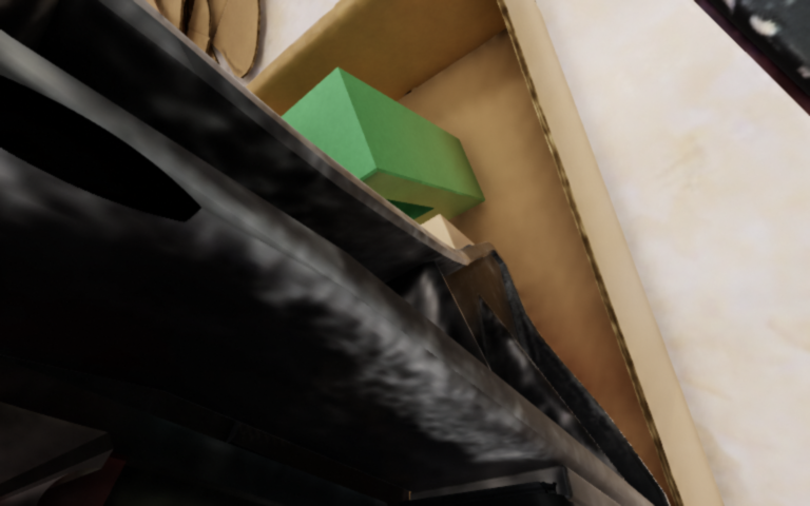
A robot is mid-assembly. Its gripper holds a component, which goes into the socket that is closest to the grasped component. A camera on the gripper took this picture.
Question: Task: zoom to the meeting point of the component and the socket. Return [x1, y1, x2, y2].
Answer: [240, 50, 560, 370]
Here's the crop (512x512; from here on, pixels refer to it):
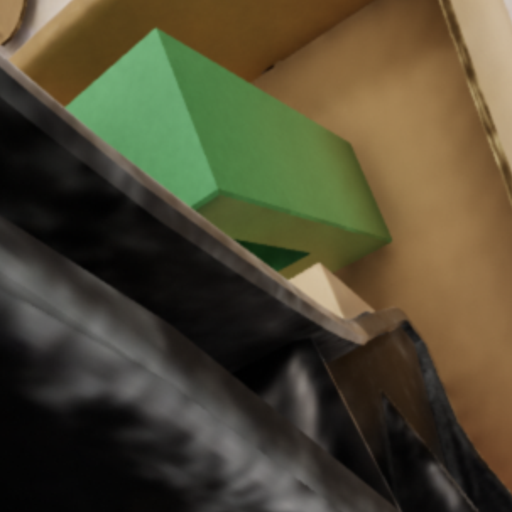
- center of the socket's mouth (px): (210, 282)

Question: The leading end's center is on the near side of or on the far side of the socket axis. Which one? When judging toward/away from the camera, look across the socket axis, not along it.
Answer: near side

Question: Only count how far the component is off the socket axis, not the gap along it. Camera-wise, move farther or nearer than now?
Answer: Farther
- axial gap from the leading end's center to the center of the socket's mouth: 16.0 mm
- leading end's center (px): (290, 323)

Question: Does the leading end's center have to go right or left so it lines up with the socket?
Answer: left

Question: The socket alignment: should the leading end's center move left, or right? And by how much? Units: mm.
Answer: 13.3 mm left

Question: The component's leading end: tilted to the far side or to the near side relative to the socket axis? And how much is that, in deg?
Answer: 18 deg to the far side

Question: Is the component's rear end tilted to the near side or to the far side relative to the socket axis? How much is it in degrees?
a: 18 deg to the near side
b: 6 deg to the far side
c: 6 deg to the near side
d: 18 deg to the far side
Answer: a
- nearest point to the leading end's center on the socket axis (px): (234, 348)
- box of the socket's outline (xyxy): [97, 237, 311, 315]
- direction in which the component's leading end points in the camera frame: [-0.28, -0.83, 0.49]
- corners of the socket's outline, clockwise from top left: (97, 315), (225, 237), (311, 253), (199, 314)

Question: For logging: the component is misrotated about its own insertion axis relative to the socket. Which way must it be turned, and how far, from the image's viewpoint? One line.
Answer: counterclockwise 7 degrees

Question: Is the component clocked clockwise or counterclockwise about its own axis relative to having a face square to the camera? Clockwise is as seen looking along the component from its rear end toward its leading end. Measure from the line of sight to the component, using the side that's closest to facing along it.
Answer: counterclockwise

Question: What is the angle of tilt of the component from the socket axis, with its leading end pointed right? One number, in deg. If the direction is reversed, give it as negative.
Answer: 2

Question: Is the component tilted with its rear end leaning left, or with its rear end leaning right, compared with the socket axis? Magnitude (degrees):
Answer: 2 deg left
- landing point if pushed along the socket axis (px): (264, 256)
